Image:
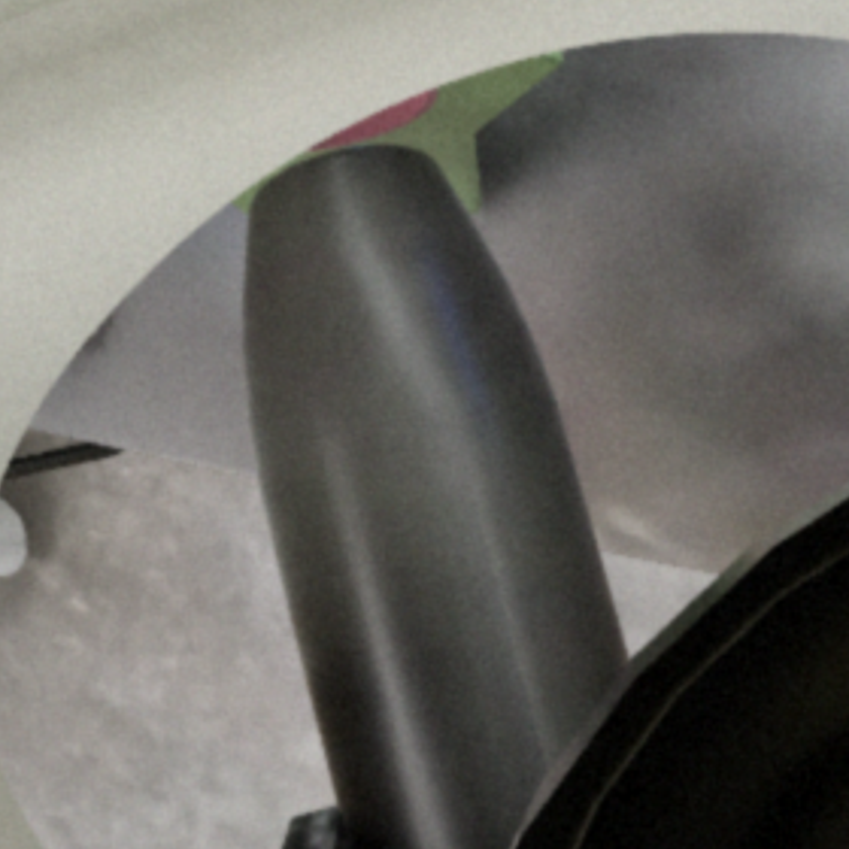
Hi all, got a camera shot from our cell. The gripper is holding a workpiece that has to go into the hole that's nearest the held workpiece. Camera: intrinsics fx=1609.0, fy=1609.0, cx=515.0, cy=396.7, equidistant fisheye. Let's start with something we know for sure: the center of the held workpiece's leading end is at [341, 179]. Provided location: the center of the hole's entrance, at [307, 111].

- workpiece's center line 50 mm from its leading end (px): [436, 551]
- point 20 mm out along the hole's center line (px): [327, 256]
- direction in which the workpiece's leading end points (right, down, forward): [-0.26, -0.95, 0.19]
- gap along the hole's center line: 10.5 mm
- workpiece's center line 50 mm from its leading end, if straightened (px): [398, 561]
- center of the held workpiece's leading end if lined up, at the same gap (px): [318, 186]
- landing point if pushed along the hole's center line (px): [330, 103]

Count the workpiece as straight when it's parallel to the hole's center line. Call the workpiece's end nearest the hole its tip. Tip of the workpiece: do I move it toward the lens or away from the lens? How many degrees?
Toward the lens, 4°

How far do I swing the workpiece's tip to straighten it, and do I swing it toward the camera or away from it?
4°, toward the camera

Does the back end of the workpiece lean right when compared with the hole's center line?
yes

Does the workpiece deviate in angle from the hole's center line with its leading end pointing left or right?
left
